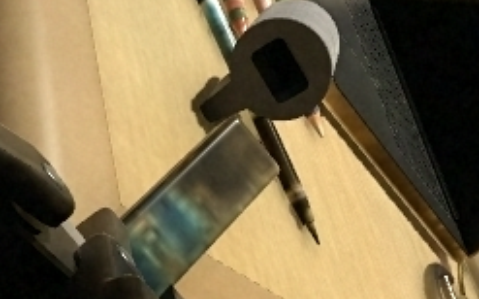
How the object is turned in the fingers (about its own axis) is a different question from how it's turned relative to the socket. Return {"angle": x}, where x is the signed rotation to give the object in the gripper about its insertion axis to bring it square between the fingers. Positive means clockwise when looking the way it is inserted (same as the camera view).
{"angle": 8.6}
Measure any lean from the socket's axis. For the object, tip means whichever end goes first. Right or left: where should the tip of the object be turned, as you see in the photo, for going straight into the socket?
left
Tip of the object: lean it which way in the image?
Left
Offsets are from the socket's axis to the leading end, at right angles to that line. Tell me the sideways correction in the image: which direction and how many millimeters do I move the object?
Left, 3 mm
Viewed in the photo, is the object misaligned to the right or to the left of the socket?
Right
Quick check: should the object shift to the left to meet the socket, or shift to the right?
It should shift to the left.
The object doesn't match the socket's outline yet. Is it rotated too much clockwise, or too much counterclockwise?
It's rotated too much counterclockwise.
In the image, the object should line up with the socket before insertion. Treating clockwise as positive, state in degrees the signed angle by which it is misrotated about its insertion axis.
-8.6°
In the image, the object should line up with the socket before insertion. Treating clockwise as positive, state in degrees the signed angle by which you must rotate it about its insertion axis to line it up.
+8.6°
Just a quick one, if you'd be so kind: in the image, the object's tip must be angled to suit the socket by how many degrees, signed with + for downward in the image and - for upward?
+21.0°
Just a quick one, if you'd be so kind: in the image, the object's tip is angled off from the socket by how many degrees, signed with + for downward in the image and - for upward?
-21.0°
